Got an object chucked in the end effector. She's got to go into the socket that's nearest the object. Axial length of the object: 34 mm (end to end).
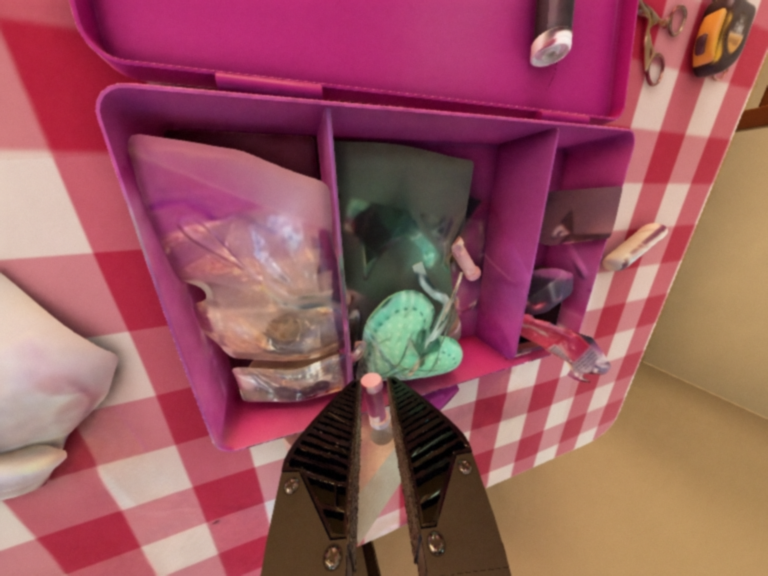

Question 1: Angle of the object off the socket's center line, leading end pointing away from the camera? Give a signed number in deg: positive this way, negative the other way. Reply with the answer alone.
-1
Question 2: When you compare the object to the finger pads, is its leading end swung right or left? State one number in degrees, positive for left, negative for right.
-4
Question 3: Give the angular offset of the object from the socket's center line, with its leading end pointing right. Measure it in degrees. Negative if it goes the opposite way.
-1
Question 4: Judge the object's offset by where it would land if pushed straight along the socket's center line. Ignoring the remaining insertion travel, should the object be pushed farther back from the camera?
Yes.
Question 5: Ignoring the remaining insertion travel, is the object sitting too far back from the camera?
No.
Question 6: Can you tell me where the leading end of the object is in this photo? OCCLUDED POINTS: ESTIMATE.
[380, 421]
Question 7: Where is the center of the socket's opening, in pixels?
[382, 434]
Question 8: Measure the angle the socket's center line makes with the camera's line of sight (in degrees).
38°
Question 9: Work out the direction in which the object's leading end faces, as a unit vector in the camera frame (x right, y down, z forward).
[0.10, 0.93, 0.36]
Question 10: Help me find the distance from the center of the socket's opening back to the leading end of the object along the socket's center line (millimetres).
16.4 mm
